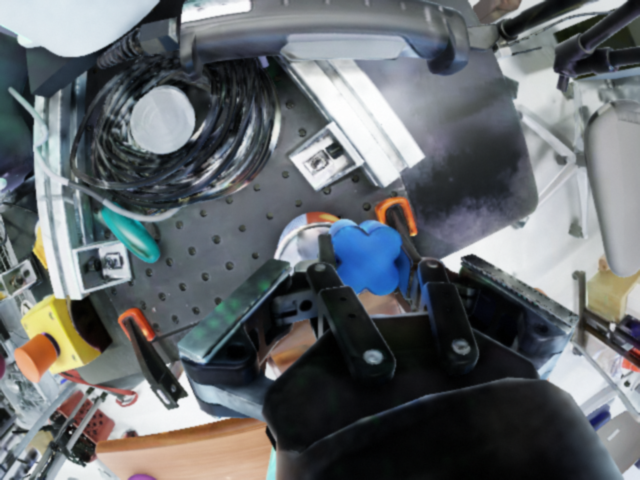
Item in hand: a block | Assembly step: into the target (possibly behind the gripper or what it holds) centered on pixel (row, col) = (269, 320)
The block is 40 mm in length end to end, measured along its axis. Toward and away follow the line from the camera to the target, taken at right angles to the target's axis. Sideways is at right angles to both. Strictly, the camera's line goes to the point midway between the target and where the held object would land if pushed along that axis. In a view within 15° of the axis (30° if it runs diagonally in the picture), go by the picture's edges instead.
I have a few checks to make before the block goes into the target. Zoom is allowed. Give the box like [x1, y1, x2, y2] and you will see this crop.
[200, 100, 490, 390]
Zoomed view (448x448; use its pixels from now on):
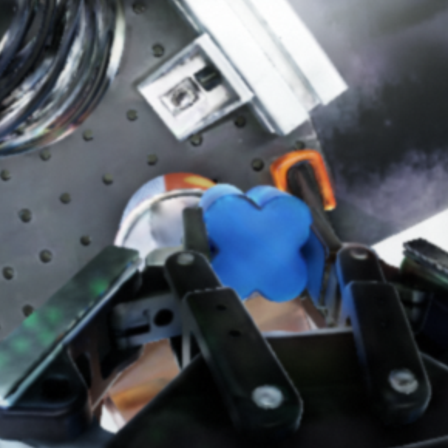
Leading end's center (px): (242, 229)
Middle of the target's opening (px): (186, 262)
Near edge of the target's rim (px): (158, 203)
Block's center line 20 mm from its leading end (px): (249, 238)
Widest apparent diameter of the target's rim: 132 px
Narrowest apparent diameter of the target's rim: 124 px
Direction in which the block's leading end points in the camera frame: [-0.01, -0.15, 0.99]
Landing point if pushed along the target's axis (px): (239, 224)
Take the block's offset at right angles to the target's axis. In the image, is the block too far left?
No
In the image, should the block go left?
Yes
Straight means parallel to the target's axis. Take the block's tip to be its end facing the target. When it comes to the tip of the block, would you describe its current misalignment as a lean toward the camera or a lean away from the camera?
Away
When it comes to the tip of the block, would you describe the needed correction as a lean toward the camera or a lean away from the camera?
Toward
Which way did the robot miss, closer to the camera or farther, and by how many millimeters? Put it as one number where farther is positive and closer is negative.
-6 mm
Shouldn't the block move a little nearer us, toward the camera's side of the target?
No
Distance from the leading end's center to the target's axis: 28 mm
